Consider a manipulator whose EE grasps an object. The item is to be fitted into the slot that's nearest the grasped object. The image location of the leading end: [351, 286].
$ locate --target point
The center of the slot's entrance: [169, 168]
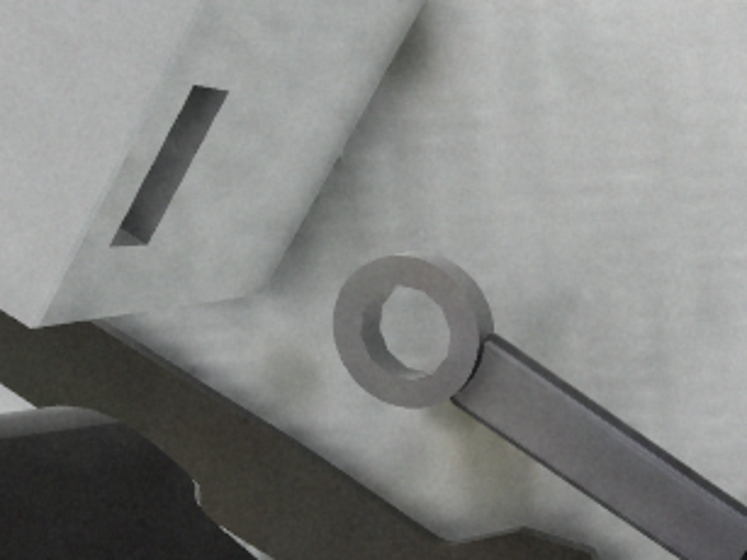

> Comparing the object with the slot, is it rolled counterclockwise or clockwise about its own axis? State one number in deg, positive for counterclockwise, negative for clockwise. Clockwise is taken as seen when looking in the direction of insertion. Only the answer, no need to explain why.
5
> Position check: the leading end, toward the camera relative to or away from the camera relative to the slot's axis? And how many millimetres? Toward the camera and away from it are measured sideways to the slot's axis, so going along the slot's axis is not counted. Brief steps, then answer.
Leading end at [351, 286], slot at [169, 168]
Gap along the axis ≈ 26.7 mm
Pushed straight in, it lands at [149, 154]
Its miss has a component of 24.7 px toward the camera
Scale that way ≈ 3.38 px/mm
Offset = 24.7 / 3.38 = 7.3 mm
So: Toward, 7.3 mm
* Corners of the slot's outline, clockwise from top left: [193, 84], [229, 91], [147, 245], [108, 247]
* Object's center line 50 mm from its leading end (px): [704, 523]
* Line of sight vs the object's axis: 74 degrees
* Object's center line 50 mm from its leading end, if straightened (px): [707, 519]
